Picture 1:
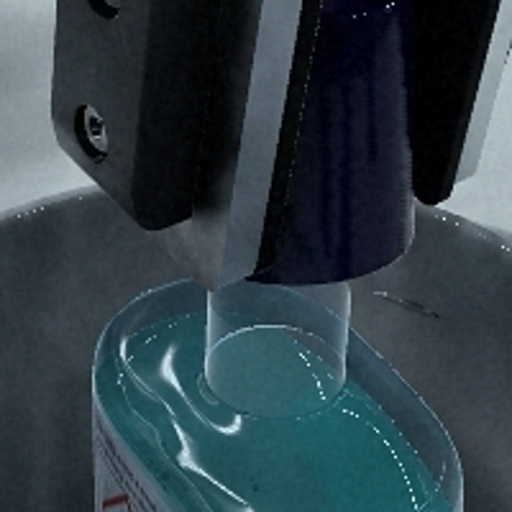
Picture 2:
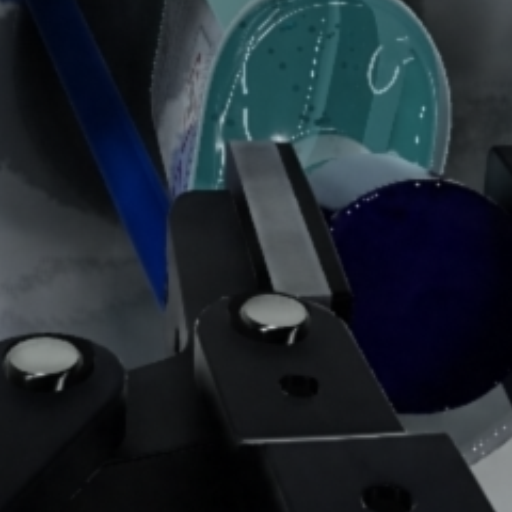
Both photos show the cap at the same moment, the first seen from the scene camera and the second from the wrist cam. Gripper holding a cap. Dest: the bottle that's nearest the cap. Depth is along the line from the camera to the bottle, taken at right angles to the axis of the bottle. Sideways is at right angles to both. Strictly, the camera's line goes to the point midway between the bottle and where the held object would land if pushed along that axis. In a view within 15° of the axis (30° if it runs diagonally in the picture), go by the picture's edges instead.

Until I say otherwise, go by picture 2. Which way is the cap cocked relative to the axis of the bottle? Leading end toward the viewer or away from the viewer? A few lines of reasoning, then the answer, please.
If it were straight, the cap would be seen about 21° from end-on
It's seen about 15° from end-on
Its tail end leans 21 - 15 = 6° toward the viewer, so its leading end points away from the viewer
So: away
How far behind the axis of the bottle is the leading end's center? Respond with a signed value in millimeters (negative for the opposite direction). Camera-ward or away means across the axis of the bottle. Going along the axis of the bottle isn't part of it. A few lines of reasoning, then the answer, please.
Picture 2: leading end at [365, 252], bottle at [327, 197]
Picture 1: leading end at [305, 235], bottle at [278, 368]
Let g be the gap along the axis, d the offset away from picture 2's camera, and s the offset to the right in picture 2
s ≈ 0.5 mm
In picture 2 it looks 7.4 mm out along the axis: 0.33 g + 0.95 d = 7.4
In picture 1 it looks 13.3 mm out along the axis: 0.78 g - 0.18 d + 0.6 s = 13.3
Solving: g = 17.1 mm, d = 1.9 mm
So: +1.9
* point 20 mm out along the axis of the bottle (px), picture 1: [286, 210]
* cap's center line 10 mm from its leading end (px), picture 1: [301, 145]
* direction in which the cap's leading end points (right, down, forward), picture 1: [0.03, 0.96, 0.29]
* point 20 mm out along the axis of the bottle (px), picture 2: [357, 249]
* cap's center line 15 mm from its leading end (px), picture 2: [395, 277]
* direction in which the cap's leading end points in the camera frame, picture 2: [0.00, -0.14, 0.99]
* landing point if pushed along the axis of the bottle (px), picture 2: [338, 208]
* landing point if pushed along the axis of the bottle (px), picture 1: [297, 370]
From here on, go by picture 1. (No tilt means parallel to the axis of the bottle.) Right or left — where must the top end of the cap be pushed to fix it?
It must be pushed to the right.
